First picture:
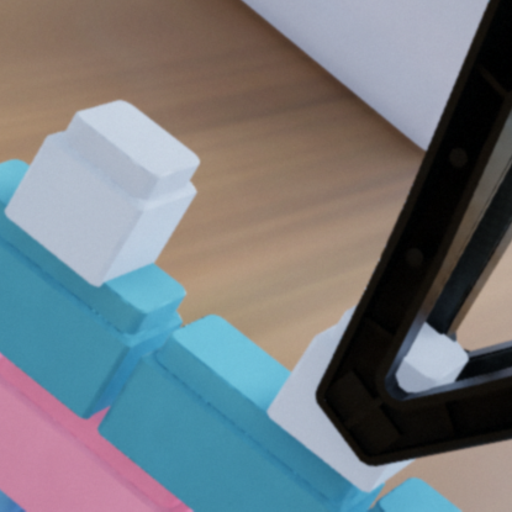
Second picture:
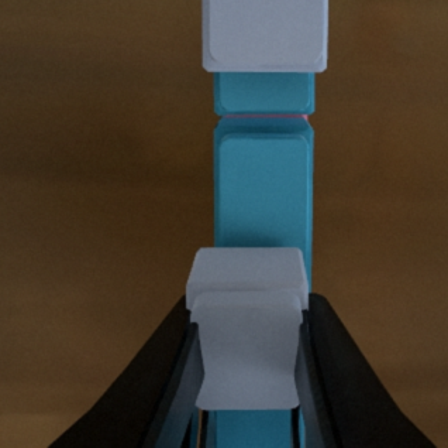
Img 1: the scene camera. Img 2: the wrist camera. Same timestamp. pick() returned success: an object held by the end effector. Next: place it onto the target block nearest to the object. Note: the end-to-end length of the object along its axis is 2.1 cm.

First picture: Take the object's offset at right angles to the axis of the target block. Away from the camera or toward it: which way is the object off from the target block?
toward

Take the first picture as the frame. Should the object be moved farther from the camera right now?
Yes

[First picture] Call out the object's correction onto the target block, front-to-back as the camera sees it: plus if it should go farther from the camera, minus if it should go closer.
+5.1 mm

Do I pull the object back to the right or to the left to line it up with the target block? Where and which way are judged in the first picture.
left

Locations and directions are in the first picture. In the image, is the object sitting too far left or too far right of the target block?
Right
